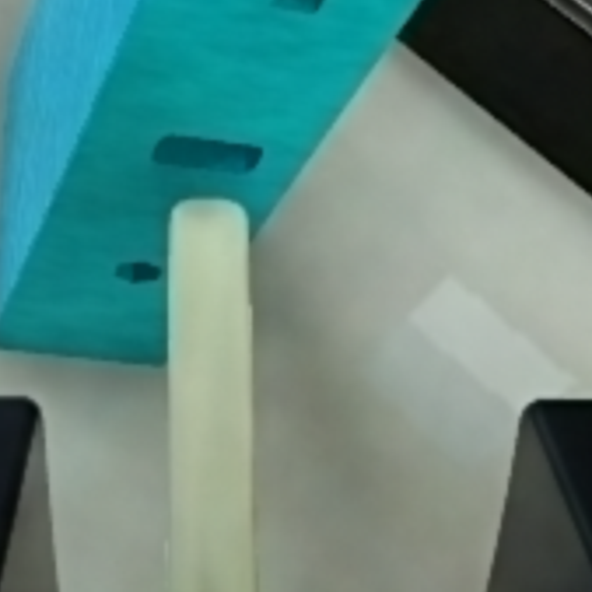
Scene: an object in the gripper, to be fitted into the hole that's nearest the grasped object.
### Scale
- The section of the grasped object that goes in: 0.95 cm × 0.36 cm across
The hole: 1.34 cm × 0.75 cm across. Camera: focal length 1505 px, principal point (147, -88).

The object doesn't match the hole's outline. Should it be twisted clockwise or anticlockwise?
clockwise

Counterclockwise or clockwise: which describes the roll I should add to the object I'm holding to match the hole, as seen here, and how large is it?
Clockwise, 14°.
